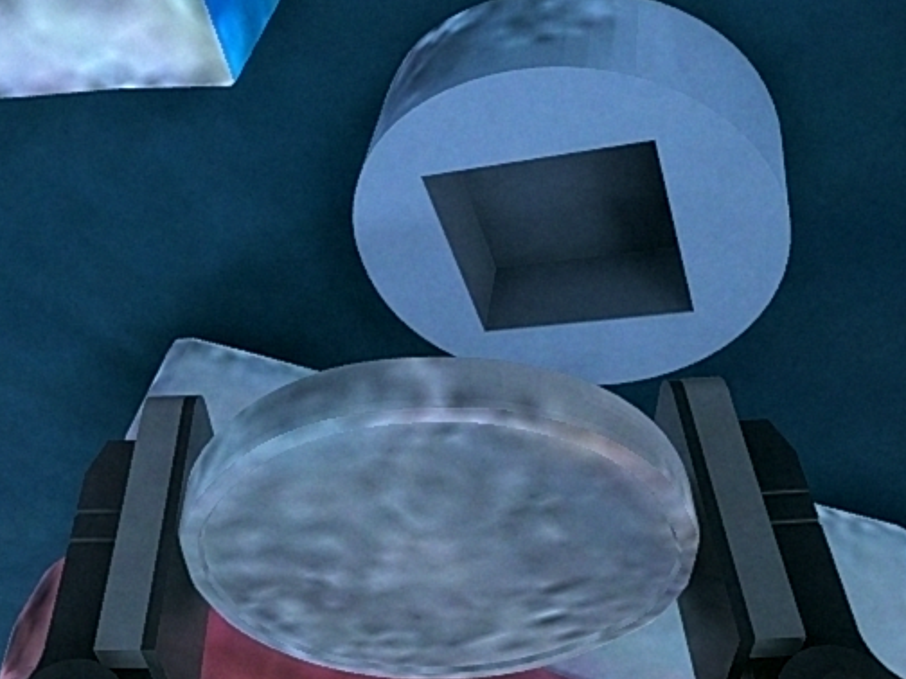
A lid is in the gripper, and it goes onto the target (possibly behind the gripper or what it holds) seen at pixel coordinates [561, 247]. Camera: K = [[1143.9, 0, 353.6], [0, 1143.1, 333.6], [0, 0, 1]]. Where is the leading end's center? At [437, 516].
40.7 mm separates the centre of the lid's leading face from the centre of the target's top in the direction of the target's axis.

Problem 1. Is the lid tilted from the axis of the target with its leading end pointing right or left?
Left
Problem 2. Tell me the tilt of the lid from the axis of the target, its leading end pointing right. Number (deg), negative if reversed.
-11
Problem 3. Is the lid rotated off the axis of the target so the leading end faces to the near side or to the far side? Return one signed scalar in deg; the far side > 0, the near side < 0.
1
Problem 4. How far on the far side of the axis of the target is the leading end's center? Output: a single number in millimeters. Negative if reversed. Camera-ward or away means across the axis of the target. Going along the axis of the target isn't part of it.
9
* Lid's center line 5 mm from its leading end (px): [438, 552]
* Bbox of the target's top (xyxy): [356, 66, 790, 384]
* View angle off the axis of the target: 43 degrees
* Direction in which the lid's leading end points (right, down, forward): [0.02, -0.74, 0.67]
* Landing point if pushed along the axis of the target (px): [482, 282]
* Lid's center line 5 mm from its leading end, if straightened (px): [431, 551]
